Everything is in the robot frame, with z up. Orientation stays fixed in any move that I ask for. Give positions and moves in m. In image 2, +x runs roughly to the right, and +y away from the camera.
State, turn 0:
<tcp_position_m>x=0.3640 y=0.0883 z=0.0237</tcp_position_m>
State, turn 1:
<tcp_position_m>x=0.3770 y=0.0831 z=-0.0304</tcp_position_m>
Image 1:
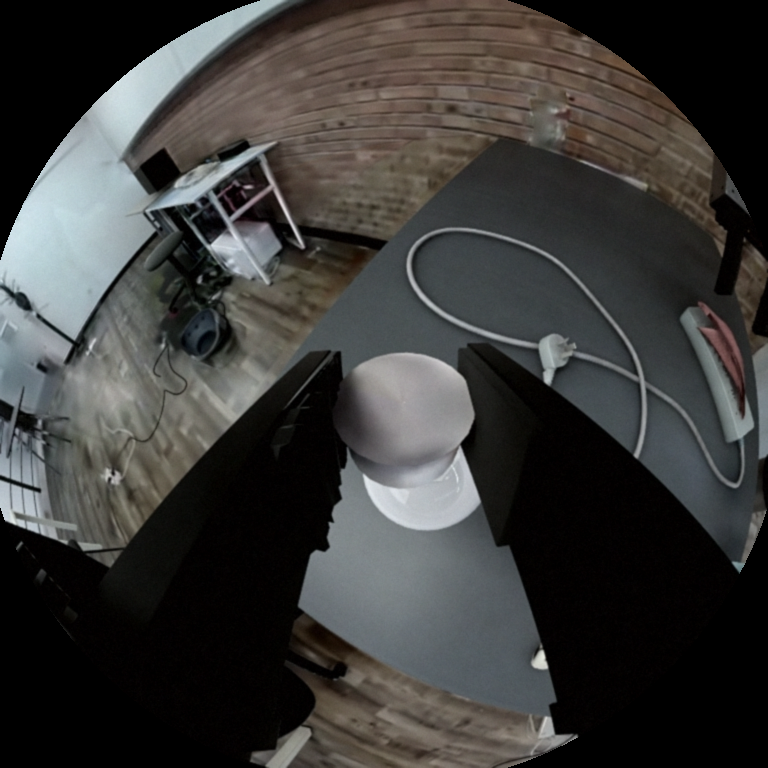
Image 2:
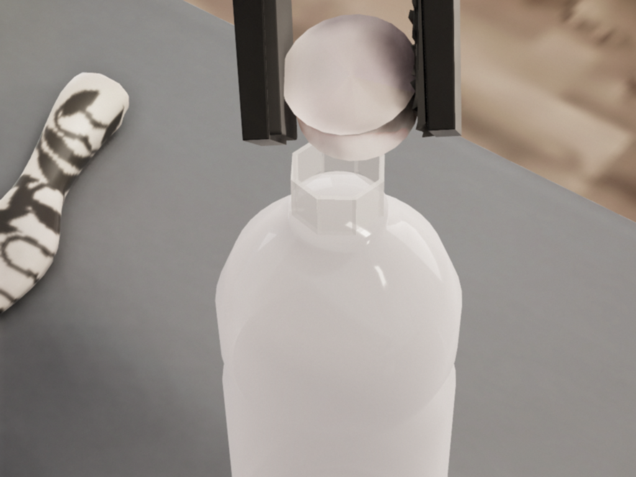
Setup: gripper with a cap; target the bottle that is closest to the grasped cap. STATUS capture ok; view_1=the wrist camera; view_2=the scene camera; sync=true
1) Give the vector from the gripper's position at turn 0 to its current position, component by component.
x=0.0130 y=-0.0052 z=-0.0541
